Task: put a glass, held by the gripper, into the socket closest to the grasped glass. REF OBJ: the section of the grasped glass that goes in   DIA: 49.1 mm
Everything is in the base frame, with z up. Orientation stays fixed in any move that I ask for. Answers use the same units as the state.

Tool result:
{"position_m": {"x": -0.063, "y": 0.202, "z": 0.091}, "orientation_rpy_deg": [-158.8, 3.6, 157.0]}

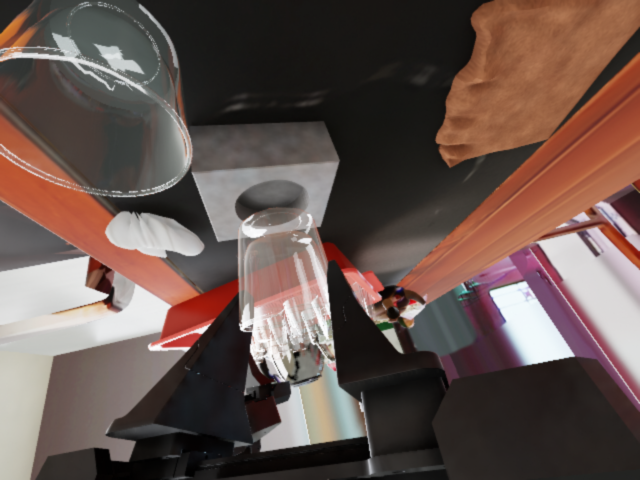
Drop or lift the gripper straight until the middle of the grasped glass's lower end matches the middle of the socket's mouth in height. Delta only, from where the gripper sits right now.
{"x": 0.000, "y": 0.000, "z": -0.021}

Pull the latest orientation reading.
[-158.8, 3.6, 157.0]
